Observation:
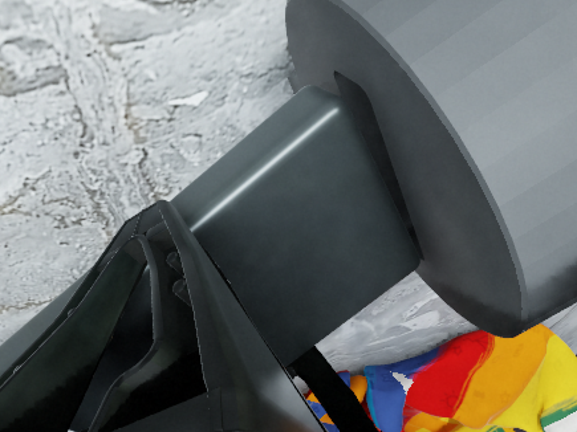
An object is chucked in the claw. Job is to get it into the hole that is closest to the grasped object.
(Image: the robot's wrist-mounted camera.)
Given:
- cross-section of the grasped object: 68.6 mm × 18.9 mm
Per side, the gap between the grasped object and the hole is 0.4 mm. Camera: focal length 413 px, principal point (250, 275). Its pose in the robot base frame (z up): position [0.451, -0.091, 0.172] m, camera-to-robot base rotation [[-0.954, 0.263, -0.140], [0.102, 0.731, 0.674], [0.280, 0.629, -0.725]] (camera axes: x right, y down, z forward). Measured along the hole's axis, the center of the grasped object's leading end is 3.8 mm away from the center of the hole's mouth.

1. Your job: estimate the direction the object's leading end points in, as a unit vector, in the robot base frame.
[-0.89, -0.46, -0.08]

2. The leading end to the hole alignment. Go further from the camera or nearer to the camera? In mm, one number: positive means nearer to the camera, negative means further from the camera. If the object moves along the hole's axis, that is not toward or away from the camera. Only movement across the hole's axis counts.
-6

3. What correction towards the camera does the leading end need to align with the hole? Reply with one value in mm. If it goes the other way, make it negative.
-6

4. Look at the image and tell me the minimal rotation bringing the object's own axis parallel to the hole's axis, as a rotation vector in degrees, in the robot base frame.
[-2, 4, -3]

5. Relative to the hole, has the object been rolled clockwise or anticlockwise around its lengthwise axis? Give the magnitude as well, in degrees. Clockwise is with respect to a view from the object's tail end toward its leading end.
1 deg anticlockwise

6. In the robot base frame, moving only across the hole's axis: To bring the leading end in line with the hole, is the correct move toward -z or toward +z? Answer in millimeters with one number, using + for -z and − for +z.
4

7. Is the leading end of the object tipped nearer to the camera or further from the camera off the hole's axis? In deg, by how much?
1 deg further

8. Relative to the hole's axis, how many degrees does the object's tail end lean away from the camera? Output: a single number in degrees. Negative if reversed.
-1

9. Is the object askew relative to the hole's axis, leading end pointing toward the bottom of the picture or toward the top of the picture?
Up

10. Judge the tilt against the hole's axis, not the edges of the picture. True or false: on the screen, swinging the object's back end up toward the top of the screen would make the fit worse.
False

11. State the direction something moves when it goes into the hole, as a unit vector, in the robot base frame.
[-0.91, -0.41, 0.00]

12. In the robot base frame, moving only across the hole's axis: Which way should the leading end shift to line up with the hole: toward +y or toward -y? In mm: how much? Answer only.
4 mm +y
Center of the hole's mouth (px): (384, 178)
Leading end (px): (376, 182)
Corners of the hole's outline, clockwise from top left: (330, 67), (366, 89), (426, 264), (395, 232)
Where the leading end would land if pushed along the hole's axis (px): (388, 175)
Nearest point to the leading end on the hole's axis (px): (373, 186)
